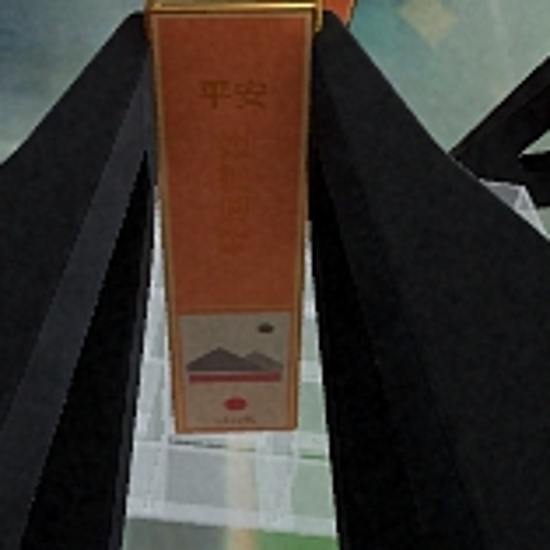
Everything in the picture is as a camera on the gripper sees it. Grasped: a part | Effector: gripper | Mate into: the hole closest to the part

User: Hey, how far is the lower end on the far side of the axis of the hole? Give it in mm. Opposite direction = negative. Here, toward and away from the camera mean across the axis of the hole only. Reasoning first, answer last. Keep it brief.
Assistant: Lower end at (235,393), hole at (230,408)
Gap along the axis ≈ 5.2 mm
Pushed straight in, it lands at (228,420)
Its miss has a component of 12.3 px nearer to the camera
Scale that way ≈ 5.85 px/mm
Offset = 12.3 / 5.85 = 2.1 mm
Answer: -2.1
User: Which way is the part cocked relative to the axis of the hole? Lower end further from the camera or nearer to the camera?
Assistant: Further
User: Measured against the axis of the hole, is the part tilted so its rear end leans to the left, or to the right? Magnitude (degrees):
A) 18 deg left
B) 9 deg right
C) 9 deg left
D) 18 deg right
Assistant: C
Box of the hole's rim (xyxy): [167, 363, 294, 456]
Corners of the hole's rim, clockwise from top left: (169,363), (285,377), (294,456), (167,442)
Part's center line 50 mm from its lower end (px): (233,167)
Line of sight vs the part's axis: 28 deg
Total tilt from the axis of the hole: 19 deg
